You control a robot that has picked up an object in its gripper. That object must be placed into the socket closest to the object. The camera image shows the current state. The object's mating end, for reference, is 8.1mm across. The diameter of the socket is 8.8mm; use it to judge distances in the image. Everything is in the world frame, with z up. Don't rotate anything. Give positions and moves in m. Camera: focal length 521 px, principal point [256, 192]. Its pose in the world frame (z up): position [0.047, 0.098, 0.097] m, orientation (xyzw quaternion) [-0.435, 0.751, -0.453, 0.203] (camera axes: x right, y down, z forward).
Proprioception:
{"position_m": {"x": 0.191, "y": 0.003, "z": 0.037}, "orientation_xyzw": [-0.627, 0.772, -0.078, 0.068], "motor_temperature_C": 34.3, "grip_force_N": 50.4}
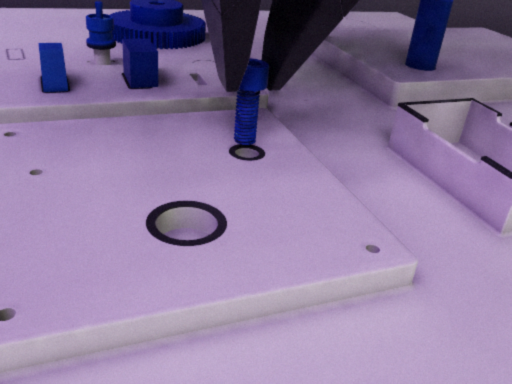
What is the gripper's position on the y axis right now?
0.003 m
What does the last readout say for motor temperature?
34.3 C
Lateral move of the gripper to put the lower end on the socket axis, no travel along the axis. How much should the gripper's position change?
{"x": -0.006, "y": 0.002, "z": 0.000}
